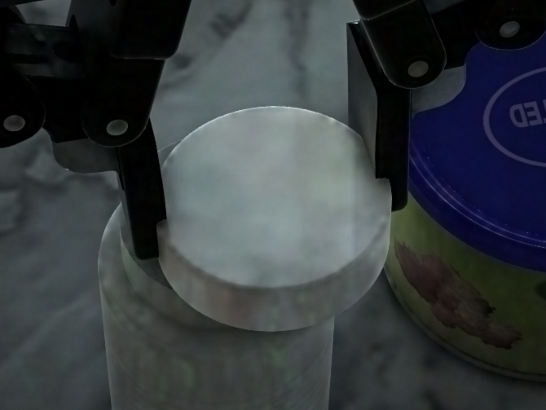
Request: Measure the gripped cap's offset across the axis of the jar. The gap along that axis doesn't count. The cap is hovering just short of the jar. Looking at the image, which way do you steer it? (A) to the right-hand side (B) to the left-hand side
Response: B
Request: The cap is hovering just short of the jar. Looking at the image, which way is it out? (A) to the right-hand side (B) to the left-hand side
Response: A
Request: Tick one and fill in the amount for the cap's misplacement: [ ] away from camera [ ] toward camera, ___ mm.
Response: Toward camera, 9.6 mm
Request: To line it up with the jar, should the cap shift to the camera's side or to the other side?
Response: the other side
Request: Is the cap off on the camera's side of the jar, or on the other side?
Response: the camera's side
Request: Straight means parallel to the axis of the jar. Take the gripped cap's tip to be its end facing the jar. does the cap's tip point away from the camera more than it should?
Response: no
